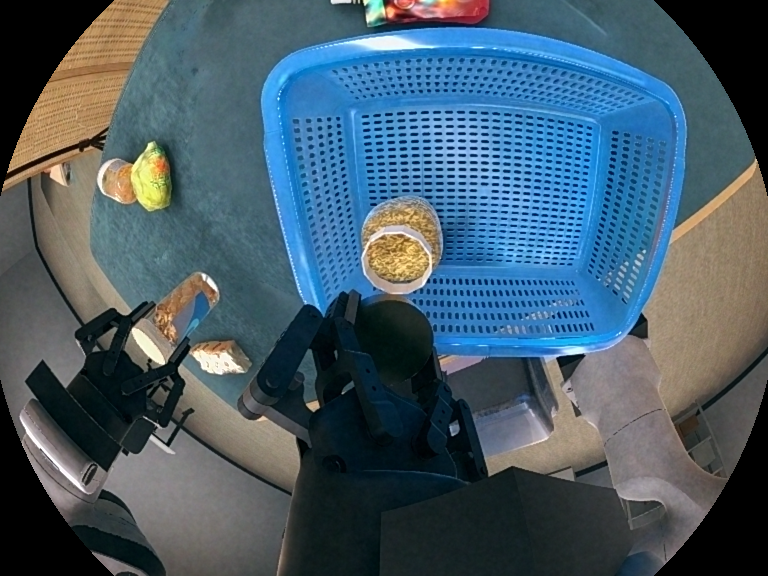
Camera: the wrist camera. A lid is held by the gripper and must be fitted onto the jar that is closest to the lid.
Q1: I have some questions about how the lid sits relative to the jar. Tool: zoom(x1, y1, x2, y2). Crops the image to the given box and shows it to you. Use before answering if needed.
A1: zoom(290, 190, 550, 450)
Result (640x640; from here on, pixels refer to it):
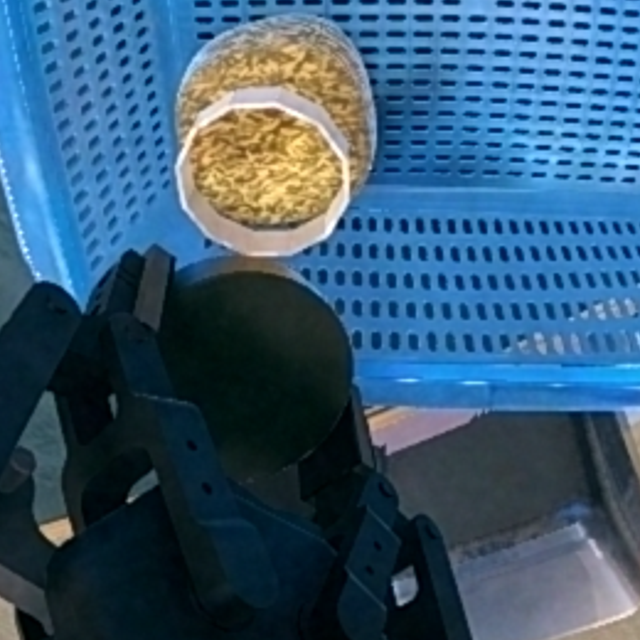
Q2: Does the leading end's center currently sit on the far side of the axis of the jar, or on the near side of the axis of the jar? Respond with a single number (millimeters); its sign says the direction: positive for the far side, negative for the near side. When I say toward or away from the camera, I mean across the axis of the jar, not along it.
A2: 30.3
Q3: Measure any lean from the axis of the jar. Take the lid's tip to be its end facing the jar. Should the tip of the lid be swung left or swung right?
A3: It should be swung right.
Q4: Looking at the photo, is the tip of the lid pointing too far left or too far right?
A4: It's pointing too far left.
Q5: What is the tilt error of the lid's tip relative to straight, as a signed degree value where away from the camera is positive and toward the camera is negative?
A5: +21.8°
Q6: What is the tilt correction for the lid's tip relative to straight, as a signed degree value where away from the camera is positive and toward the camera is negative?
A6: -21.8°
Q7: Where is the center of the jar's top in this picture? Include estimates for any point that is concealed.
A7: (261, 184)
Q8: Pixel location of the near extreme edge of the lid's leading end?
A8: (244, 253)
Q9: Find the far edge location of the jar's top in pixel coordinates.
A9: (244, 254)
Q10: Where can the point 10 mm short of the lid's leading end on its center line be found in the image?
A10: (235, 375)
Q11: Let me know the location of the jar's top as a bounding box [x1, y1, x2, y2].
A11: [176, 103, 348, 255]
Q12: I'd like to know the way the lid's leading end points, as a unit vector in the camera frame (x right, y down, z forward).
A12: [-0.18, -0.26, 0.95]
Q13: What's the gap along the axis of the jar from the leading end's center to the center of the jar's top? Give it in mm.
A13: 50.9 mm
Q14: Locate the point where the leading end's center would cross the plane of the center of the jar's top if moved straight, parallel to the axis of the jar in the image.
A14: (253, 260)
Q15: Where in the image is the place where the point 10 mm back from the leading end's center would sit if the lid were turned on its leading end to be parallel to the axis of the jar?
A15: (223, 383)
